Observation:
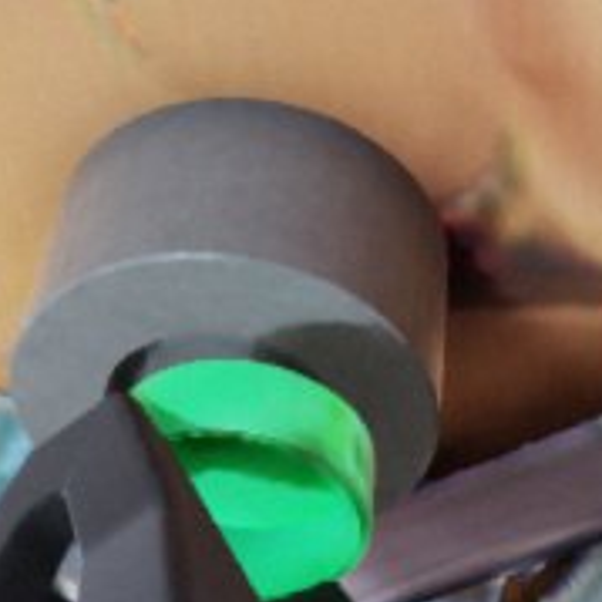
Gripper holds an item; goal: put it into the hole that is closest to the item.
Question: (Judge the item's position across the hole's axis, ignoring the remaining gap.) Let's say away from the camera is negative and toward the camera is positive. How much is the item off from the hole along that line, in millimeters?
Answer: +19.4 mm
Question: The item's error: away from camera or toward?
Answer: Toward the camera.
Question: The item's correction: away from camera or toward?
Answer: Away from the camera.
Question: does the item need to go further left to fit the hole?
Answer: yes
